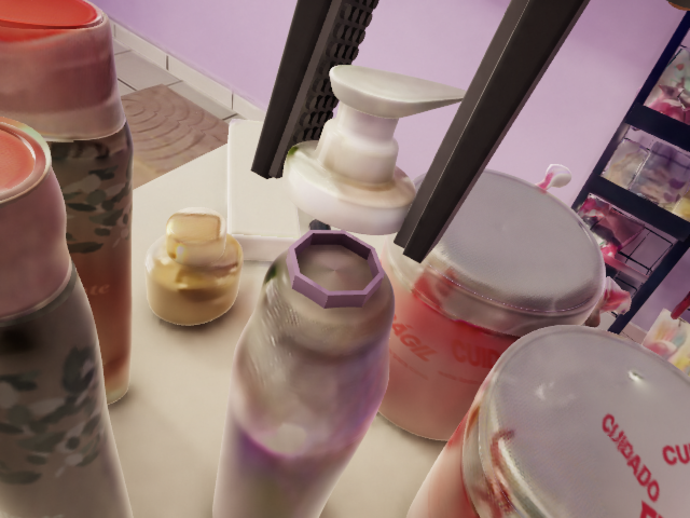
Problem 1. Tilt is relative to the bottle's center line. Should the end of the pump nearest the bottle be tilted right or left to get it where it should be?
right
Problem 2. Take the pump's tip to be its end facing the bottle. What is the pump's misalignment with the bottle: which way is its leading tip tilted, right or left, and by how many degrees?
Left, 3.1 degrees
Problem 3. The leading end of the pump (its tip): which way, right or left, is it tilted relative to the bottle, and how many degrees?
Left, 3.1°
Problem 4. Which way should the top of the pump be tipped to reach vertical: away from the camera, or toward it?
toward
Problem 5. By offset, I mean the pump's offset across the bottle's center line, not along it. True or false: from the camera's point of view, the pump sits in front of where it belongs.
True
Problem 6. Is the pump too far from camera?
No
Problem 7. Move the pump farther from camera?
Yes
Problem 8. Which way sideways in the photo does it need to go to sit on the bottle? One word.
right
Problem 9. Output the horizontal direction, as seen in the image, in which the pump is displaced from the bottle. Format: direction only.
left
